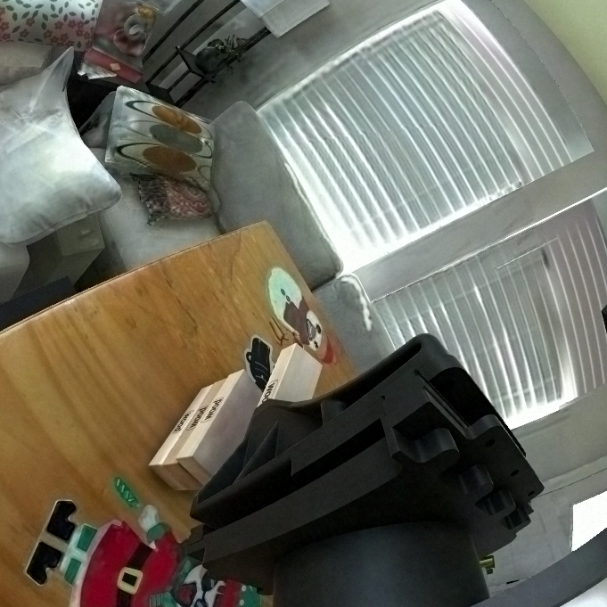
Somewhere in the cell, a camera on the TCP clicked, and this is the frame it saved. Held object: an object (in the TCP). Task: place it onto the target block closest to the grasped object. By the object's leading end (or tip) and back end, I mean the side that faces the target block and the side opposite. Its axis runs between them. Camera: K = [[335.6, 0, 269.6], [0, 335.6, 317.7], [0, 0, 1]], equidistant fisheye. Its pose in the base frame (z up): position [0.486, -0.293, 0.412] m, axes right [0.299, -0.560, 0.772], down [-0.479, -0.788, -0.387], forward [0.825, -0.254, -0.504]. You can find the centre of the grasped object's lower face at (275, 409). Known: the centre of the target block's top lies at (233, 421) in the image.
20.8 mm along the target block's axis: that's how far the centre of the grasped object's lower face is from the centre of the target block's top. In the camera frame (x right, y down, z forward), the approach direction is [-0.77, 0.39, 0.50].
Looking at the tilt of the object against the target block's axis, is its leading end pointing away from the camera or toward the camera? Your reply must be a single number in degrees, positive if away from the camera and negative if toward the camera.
15.5
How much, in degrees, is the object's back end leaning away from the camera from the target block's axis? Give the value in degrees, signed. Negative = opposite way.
-15.5
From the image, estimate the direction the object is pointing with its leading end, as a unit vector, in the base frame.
[0.22, -0.15, -0.96]
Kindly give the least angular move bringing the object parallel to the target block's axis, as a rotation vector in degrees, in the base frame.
[8, 13, 0]
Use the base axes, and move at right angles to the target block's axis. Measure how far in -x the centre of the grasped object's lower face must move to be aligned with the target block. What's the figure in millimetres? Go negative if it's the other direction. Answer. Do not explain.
13
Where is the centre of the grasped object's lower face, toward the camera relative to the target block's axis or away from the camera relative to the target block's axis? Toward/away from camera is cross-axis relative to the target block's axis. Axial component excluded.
Away
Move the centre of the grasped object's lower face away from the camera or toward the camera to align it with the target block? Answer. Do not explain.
Toward
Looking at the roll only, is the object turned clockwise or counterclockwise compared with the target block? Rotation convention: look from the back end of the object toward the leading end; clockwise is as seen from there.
Counterclockwise
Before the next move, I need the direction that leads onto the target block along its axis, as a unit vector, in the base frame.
[0.00, 0.00, -1.00]
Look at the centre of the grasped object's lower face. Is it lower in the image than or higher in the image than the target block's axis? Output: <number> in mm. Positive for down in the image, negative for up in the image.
0
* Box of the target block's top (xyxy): [190, 367, 265, 486]
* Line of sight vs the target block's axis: 47.4°
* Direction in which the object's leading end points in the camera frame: [-0.60, 0.38, 0.71]
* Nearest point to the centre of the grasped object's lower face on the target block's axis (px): (260, 414)
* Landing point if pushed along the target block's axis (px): (249, 417)
